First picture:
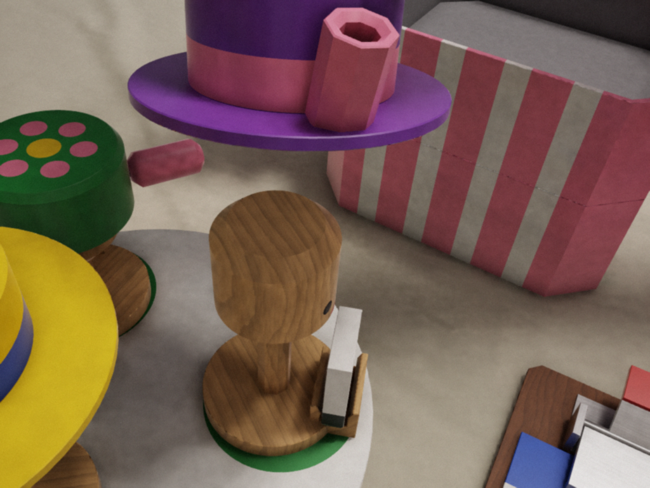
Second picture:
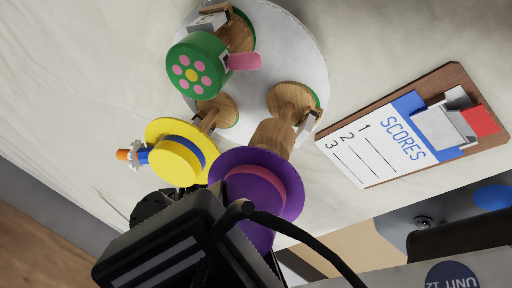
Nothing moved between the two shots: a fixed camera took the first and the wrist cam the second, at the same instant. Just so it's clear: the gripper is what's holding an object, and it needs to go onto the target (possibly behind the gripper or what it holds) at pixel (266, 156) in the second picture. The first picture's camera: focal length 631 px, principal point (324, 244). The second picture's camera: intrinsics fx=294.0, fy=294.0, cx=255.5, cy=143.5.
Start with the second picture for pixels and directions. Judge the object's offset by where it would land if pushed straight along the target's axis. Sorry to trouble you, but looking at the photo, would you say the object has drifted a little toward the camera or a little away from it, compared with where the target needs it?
toward
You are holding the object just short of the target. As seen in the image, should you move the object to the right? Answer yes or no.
No
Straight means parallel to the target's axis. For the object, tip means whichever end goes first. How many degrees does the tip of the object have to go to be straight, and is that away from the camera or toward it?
14°, toward the camera
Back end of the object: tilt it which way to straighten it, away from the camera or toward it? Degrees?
Away from the camera, 14°
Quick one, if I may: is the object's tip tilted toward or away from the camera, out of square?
Away
